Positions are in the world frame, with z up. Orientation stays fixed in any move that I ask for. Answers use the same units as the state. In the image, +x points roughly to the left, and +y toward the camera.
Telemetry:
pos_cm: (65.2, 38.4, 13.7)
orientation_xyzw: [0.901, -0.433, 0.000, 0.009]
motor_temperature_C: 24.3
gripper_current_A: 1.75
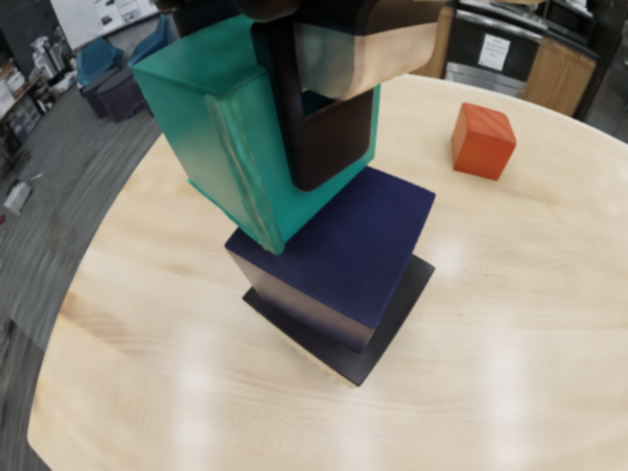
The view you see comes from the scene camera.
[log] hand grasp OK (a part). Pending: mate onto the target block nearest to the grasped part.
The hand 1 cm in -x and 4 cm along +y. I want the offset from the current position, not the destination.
(-1.0, 4.0, 0.0)
